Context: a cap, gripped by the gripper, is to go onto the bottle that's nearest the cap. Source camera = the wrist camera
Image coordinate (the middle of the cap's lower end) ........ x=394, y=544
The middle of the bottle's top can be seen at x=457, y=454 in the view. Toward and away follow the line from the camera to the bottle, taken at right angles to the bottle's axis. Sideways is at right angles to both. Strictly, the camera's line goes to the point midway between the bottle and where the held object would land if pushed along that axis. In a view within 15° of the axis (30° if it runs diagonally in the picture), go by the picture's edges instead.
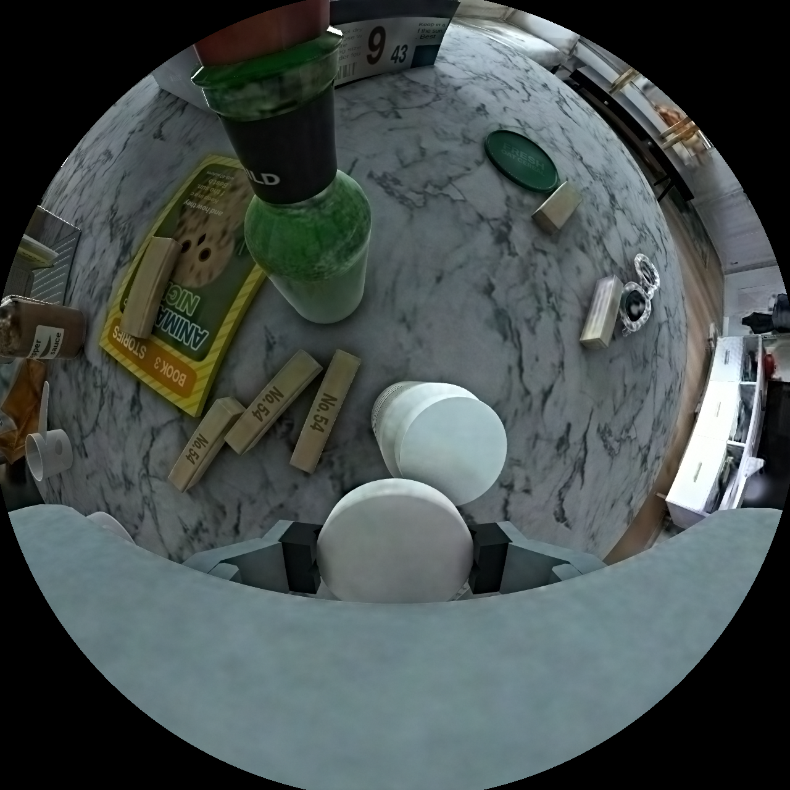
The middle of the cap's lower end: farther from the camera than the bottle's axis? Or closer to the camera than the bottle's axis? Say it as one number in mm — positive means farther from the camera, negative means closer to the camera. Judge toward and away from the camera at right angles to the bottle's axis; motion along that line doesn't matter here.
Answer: 12.1

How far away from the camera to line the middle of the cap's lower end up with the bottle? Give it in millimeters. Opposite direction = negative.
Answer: -12.1

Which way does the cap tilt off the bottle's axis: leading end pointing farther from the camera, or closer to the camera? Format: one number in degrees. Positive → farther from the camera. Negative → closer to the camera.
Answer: 8

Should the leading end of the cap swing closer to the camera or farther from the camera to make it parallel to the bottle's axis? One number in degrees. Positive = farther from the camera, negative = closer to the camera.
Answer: -8

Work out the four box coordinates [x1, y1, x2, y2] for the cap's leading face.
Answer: [325, 478, 465, 596]

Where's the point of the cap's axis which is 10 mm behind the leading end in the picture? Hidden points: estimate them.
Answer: x=395, y=559

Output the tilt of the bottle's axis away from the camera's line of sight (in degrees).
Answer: 26

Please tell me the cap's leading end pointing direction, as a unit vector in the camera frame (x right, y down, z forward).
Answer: [0.00, 0.02, 1.00]

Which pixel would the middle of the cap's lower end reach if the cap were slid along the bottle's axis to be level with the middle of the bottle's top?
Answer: x=390, y=529
